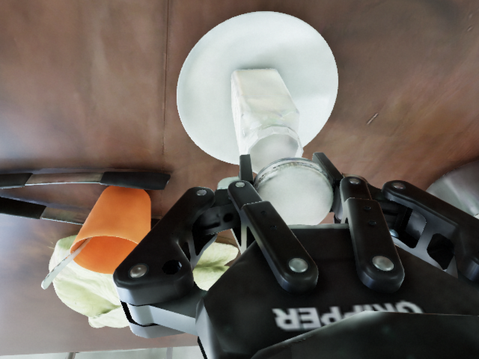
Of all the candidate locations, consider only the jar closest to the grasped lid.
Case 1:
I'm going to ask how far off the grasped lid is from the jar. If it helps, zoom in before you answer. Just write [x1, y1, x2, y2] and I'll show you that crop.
[170, 100, 360, 290]
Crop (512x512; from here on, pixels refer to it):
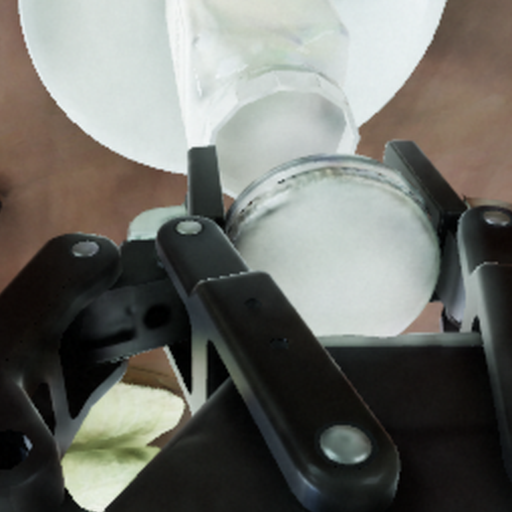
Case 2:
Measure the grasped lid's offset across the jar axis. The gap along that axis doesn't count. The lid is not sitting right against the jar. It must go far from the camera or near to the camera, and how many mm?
Far from the camera, by 3.0 mm.
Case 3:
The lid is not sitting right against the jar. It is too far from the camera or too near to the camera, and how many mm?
Too near to the camera, by 3.0 mm.
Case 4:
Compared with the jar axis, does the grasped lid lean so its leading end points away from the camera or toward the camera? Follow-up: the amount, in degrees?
Away, 16 degrees
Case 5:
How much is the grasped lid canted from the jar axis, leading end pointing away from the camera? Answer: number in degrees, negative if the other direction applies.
16
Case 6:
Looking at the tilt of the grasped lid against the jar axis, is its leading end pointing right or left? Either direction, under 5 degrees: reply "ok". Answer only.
ok
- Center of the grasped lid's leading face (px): [322, 250]
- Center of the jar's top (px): [282, 150]
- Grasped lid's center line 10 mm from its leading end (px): [331, 277]
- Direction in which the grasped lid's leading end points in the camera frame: [-0.01, -0.48, 0.88]
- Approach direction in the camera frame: [-0.10, -0.69, 0.72]
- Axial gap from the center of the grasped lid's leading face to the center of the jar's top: 37.4 mm
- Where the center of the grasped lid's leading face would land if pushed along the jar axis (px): [285, 139]
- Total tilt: 16 degrees
